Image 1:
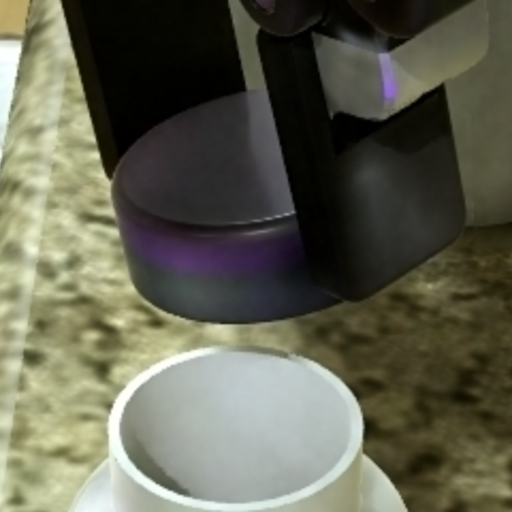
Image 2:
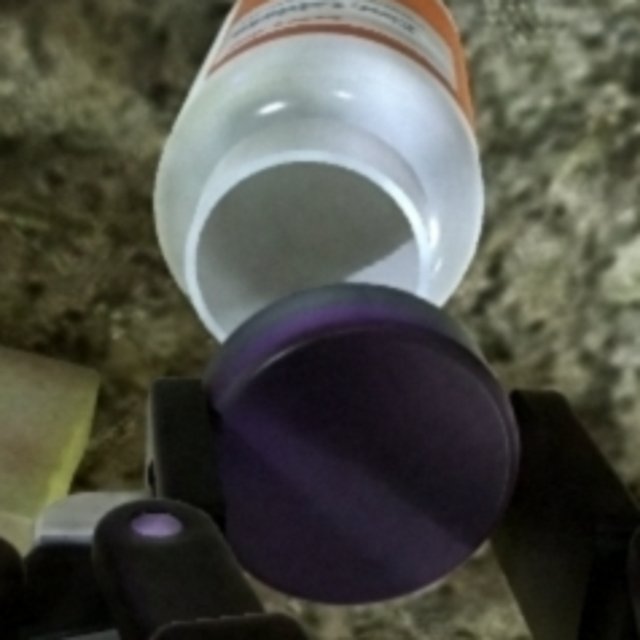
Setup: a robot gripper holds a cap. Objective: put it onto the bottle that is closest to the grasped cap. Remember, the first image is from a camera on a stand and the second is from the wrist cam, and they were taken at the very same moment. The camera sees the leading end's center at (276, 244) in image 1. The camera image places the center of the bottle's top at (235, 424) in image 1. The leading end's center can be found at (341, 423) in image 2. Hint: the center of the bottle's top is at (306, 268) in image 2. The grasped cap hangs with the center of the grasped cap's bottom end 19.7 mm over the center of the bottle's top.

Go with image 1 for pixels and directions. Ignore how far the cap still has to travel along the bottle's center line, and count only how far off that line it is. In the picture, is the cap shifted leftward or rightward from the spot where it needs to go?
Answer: It's shifted rightward.

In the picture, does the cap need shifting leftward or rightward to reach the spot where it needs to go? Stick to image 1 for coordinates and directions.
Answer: It needs shifting leftward.

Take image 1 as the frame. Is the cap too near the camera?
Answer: No

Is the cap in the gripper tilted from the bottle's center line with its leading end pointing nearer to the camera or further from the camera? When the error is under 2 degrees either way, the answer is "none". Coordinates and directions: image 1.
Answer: Nearer
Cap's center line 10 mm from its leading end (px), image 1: (262, 177)
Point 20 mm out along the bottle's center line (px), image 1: (233, 305)
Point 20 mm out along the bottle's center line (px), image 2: (296, 330)
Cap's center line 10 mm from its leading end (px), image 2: (354, 460)
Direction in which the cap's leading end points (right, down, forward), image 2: [-0.02, -0.42, 0.91]
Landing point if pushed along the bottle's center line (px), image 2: (346, 355)
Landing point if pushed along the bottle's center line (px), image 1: (275, 360)

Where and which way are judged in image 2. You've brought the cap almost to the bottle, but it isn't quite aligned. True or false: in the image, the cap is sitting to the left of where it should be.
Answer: False
